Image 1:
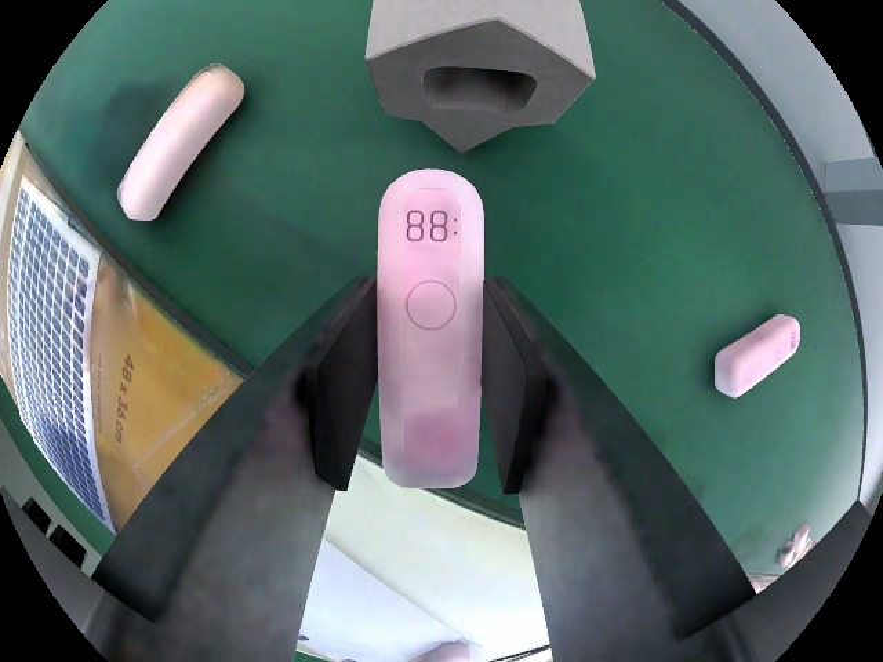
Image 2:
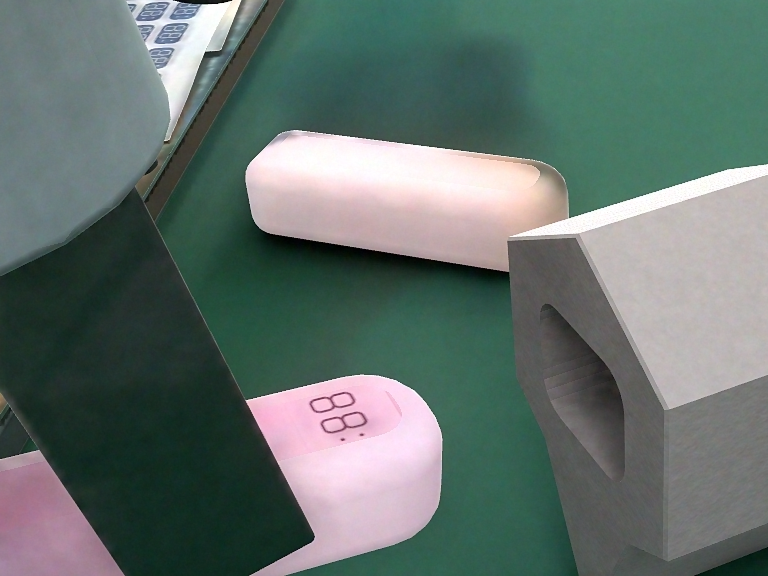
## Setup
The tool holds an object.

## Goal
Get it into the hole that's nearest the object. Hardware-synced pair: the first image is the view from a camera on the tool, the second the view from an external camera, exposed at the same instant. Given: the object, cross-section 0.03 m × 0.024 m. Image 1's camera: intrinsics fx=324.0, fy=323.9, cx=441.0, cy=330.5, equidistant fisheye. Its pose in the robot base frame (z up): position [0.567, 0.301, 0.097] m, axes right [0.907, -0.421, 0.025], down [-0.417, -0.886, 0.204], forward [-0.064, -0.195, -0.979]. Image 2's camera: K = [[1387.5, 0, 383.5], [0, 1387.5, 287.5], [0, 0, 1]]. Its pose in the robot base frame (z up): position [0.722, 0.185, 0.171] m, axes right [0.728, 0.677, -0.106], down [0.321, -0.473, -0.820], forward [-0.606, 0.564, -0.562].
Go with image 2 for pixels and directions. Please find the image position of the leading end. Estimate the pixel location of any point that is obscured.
(433, 442)
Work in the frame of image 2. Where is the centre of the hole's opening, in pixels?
(580, 391)
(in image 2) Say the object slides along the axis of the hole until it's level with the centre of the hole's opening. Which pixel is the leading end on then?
(551, 402)
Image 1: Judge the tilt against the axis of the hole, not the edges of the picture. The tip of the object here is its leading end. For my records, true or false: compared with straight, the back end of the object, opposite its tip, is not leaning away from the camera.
True
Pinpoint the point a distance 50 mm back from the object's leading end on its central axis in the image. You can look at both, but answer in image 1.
(429, 339)
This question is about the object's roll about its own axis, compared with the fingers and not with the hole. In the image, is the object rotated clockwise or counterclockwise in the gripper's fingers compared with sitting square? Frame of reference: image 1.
clockwise
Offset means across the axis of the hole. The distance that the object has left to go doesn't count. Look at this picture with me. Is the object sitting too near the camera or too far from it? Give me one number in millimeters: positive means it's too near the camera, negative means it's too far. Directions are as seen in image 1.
-11.0 mm
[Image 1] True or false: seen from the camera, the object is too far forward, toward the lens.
False
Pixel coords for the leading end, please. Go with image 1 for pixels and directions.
(431, 177)
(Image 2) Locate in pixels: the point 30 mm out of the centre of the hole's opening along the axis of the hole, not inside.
(430, 443)
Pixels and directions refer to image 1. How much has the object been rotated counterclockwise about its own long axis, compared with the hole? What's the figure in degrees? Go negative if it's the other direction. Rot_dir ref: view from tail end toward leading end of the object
-2
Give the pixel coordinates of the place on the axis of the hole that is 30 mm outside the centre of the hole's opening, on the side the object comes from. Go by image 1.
(478, 184)
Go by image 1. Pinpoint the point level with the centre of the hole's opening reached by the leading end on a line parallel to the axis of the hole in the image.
(433, 107)
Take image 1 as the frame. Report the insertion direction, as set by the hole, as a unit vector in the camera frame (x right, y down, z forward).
[0.01, -0.98, -0.20]
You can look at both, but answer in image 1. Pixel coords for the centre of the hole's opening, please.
(477, 91)
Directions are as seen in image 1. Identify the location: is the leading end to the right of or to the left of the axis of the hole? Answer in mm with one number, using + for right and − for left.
-13.4
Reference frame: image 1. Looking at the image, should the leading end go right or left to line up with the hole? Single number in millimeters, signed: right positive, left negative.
13.4
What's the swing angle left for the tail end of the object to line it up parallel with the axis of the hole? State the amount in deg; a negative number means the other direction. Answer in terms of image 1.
0
